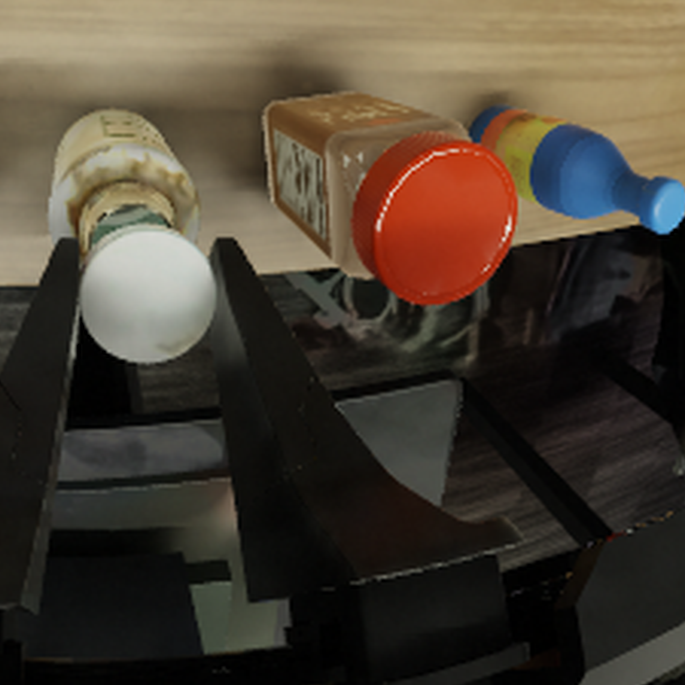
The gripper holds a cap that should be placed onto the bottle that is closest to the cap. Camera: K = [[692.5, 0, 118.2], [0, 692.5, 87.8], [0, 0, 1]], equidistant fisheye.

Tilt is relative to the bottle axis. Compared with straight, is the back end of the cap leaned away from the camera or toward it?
Toward the camera
